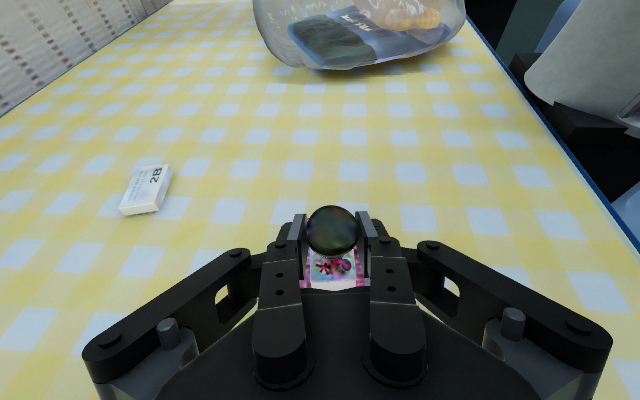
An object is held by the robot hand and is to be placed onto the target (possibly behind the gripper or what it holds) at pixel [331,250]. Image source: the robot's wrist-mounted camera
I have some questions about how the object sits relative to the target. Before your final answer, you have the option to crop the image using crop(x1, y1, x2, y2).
crop(270, 180, 400, 310)
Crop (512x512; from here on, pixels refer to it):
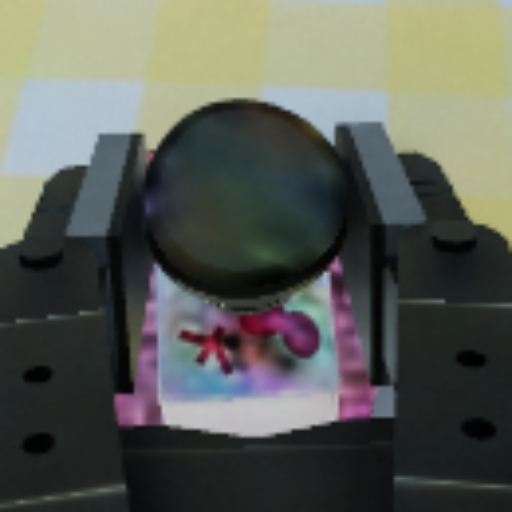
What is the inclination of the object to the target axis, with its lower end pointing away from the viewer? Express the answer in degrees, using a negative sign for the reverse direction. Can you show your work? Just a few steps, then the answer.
Lower end at [242, 253]
20 mm back along its center line: [241, 208]
If it were straight, that would be at [240, 185]
The difference has a component of 21.2 px toward the viewer
At about 5.7 px/mm, that's 21.2 / 5.7 = 3.7 mm
Its upper end leans asin(3.7 / 20) = 11° that way, so its lower end points away from the viewer
Final answer: +11
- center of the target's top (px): [242, 279]
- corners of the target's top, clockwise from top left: [155, 182], [316, 173], [344, 391], [156, 401]
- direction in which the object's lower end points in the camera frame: [0.05, 0.48, 0.88]
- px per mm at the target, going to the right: 5.7
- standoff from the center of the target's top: 12.2 mm
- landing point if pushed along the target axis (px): [244, 288]
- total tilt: 11 degrees
